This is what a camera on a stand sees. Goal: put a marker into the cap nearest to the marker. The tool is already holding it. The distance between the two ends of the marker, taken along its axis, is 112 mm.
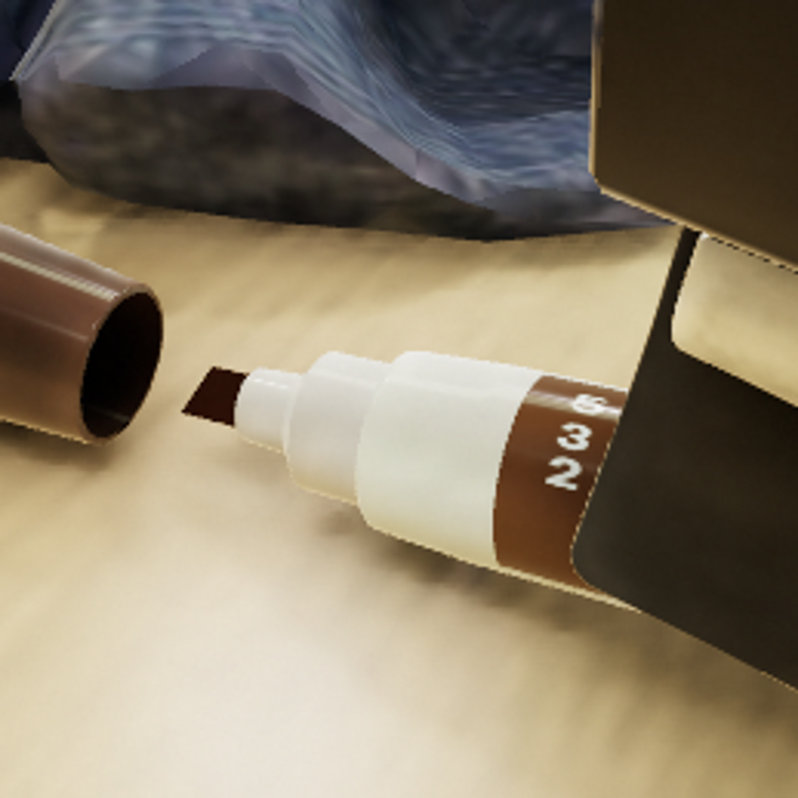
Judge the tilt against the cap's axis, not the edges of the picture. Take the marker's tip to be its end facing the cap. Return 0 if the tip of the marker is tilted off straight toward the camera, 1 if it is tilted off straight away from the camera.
1
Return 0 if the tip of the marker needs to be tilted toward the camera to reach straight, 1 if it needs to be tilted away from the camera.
0
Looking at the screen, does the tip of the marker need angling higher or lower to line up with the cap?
Higher
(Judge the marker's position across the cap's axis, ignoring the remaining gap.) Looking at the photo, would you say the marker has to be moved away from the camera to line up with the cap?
No
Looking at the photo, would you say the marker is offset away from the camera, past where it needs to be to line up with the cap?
Yes
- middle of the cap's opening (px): [122, 365]
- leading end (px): [188, 393]
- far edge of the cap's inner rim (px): [153, 376]
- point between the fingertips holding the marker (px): [748, 538]
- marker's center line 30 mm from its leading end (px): [495, 471]
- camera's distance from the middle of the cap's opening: 17.1 cm
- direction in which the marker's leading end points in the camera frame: [-0.85, -0.15, 0.51]
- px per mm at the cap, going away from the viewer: 4.8
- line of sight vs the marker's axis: 62°
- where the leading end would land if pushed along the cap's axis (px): [136, 375]
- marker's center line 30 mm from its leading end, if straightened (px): [494, 500]
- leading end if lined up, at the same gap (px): [175, 383]
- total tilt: 6°
